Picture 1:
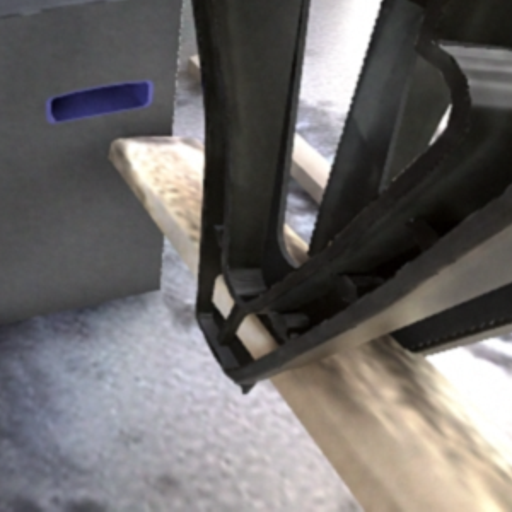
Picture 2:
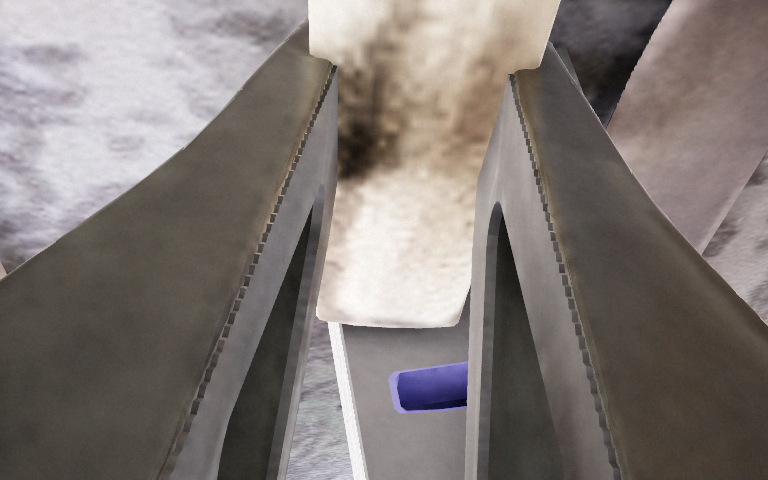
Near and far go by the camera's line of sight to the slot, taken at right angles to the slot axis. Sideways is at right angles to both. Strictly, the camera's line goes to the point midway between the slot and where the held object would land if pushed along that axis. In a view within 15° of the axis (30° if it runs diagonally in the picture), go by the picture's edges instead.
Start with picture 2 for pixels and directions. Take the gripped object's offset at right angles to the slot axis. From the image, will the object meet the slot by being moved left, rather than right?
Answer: No
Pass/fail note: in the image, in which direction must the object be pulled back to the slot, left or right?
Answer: Right
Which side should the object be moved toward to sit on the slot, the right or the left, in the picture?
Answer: right
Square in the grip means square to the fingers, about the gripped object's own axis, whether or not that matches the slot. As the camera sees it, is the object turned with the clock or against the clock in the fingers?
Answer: against
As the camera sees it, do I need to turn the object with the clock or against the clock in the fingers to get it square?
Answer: with
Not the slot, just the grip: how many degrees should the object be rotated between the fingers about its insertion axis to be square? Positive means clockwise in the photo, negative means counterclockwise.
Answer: 3°
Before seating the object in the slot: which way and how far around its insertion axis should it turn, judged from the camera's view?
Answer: counterclockwise 12°
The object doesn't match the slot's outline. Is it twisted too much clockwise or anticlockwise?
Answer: clockwise
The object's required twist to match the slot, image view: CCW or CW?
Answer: CCW
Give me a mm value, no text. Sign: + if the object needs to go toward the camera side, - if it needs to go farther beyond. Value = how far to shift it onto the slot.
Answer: 6.4
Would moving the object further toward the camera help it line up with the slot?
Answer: Yes
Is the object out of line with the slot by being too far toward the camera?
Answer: No
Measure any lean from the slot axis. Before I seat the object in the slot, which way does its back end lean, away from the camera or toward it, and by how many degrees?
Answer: Toward the camera, by 4 degrees.
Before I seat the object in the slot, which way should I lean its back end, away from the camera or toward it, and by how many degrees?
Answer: Away from the camera, by 4 degrees.
